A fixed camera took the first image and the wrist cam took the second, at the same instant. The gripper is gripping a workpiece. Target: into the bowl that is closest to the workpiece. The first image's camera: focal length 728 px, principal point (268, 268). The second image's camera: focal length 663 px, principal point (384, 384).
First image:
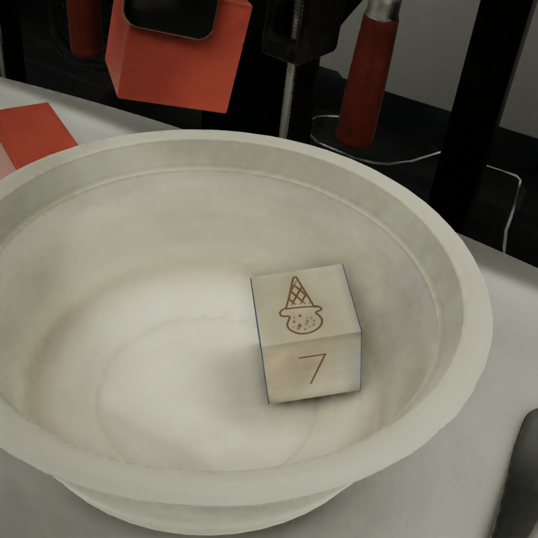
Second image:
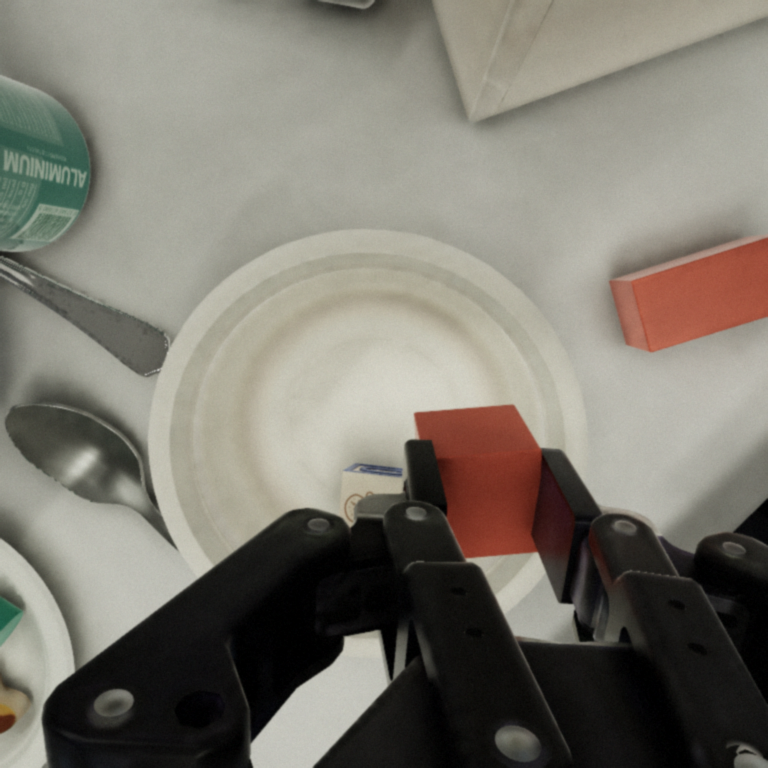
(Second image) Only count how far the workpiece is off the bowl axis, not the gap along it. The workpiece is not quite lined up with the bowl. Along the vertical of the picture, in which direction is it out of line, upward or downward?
Upward

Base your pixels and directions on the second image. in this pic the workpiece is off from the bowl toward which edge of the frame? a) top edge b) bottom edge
a

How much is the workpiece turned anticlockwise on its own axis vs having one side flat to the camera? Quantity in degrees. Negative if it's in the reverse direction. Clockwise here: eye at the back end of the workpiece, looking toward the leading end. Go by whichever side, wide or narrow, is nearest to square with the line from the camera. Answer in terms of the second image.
-16

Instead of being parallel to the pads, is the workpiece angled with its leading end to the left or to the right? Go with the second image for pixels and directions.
left

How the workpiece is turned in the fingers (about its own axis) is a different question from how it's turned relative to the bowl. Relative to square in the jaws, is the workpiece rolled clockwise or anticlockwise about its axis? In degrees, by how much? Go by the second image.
8 deg anticlockwise

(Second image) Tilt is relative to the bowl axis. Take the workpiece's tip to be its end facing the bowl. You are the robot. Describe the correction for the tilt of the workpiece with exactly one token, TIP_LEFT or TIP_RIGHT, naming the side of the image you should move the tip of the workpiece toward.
TIP_RIGHT

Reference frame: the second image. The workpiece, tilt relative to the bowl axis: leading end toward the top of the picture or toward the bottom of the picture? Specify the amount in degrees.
12 deg up

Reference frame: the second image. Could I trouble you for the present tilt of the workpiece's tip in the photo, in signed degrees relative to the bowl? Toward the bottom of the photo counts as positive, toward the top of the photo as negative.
-12°

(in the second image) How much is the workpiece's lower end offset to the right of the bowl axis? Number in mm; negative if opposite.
31.9

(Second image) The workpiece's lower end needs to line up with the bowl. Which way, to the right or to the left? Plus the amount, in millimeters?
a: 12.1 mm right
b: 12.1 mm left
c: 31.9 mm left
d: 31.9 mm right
c
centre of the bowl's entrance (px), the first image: (214, 261)
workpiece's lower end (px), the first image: (163, 86)
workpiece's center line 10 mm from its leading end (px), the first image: (170, 51)
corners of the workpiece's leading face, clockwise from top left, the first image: (103, 59), (203, 76), (227, 114), (117, 98)
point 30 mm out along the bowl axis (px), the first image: (218, 169)
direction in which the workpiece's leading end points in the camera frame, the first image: [-0.26, 0.82, 0.50]
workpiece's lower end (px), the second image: (465, 454)
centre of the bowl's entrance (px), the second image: (365, 454)
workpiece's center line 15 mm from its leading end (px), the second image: (474, 479)
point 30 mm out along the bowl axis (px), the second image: (358, 480)
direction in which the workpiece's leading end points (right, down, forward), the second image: [-0.05, -0.35, 0.93]
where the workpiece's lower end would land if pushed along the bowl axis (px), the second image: (456, 425)
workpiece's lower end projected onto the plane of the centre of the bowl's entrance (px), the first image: (164, 200)

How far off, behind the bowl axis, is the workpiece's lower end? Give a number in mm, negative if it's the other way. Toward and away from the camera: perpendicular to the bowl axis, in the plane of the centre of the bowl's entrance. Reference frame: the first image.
30.1

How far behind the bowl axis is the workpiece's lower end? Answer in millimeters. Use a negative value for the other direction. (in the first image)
30.1

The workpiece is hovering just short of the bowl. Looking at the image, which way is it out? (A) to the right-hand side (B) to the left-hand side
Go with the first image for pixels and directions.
B

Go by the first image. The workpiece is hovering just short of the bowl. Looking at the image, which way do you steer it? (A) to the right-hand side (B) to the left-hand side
A
